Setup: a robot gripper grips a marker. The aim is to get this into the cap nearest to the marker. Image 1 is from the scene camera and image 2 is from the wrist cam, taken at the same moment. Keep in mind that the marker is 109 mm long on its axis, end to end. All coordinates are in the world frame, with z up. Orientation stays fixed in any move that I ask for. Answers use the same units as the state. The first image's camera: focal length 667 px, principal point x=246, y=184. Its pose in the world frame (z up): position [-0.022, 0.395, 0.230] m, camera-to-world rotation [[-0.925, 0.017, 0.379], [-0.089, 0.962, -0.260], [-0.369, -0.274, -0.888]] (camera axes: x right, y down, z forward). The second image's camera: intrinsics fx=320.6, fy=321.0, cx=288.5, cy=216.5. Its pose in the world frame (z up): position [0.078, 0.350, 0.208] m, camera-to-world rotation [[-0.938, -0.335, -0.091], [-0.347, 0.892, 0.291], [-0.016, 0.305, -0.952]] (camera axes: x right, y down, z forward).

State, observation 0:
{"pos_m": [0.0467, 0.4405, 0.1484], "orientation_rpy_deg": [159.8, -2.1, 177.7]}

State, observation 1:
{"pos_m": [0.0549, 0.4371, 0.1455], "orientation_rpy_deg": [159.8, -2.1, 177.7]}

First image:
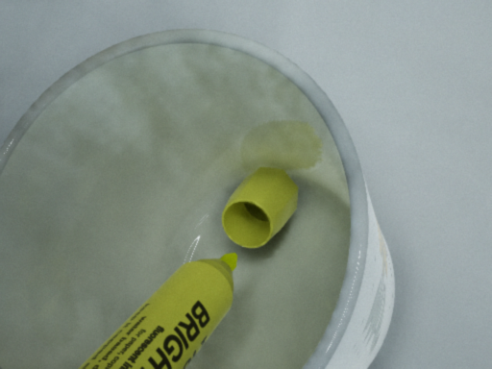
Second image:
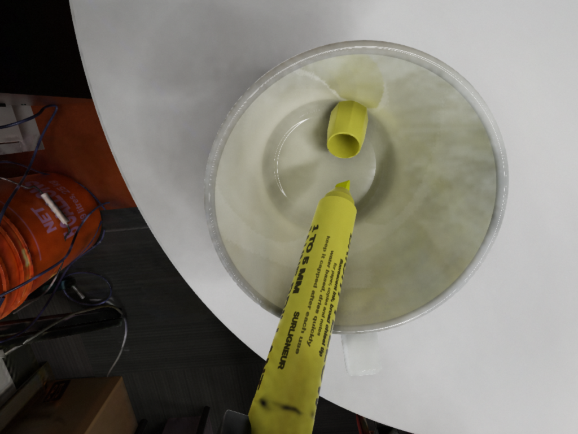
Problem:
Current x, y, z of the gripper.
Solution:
[0.0549, 0.4371, 0.1455]
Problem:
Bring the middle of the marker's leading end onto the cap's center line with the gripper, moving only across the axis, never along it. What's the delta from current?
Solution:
[0.0037, 0.0005, -0.0004]
